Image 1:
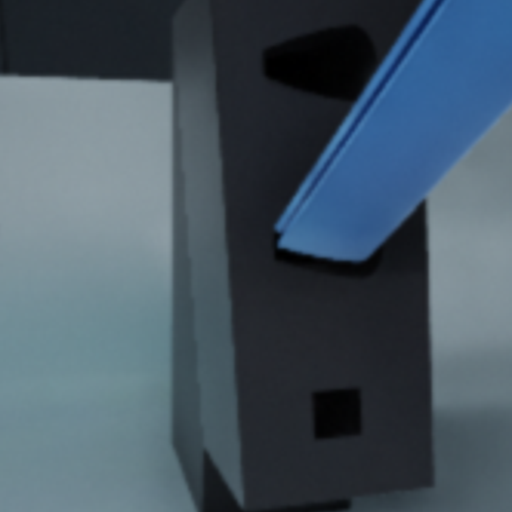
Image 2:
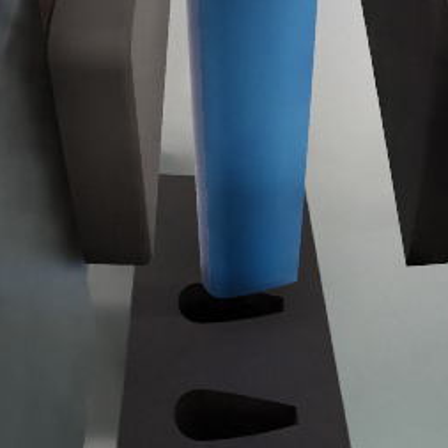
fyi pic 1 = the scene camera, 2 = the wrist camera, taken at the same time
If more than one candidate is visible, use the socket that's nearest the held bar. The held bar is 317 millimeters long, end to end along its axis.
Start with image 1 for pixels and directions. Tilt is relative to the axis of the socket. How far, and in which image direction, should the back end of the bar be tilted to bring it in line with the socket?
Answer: 3° to the left
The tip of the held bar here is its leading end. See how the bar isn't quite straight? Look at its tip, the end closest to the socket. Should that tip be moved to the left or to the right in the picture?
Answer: Right
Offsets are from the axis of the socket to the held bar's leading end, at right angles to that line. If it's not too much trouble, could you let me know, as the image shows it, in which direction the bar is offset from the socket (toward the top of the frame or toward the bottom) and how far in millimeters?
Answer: Toward the top of the frame, 2 mm
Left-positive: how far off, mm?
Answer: 2 mm
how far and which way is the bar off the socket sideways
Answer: 2 mm left
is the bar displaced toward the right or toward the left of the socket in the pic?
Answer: toward the left
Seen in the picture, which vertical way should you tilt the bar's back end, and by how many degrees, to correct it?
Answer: Down, 22°
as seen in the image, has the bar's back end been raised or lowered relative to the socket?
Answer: it's been raised.
